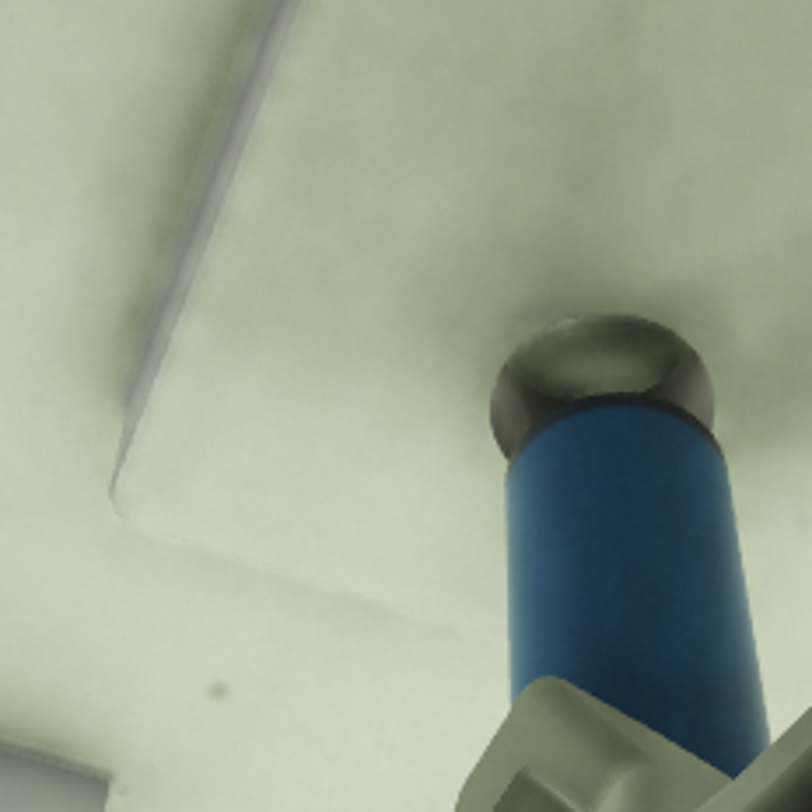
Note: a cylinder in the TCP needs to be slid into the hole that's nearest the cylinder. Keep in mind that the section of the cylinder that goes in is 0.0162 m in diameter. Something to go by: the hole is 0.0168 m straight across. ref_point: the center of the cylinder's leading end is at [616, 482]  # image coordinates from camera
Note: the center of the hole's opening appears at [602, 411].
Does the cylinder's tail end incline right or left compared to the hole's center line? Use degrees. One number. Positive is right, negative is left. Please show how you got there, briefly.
Leading end at [616, 482]
20 mm back along its center line: [631, 661]
If it were straight, that would be at [633, 662]
The difference has a component of 1.8 px left
At about 15.45 px/mm, that's 1.8 / 15.45 = 0.1 mm
Its tail end leans asin(0.1 / 20) = 0° that way
Answer: 0
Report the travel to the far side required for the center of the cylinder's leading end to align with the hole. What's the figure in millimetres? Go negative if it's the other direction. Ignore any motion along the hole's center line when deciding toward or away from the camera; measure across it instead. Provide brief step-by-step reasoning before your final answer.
Leading end at [616, 482], hole at [602, 411]
Gap along the axis ≈ 9.3 mm
Pushed straight in, it lands at [609, 410]
Its miss has a component of 0.0 px to the near side
Scale that way ≈ 11.02 px/mm
Offset = 0.0 / 11.02 = 0.0 mm
Answer: 0.0
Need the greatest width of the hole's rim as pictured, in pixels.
222
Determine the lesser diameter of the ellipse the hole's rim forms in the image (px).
185
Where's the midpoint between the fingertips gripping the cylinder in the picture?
[641, 771]
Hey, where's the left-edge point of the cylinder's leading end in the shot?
[504, 492]
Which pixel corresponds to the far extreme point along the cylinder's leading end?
[624, 570]
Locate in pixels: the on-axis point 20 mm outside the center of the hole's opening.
[617, 574]
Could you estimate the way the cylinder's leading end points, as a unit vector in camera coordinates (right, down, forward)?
[-0.01, -0.58, 0.81]
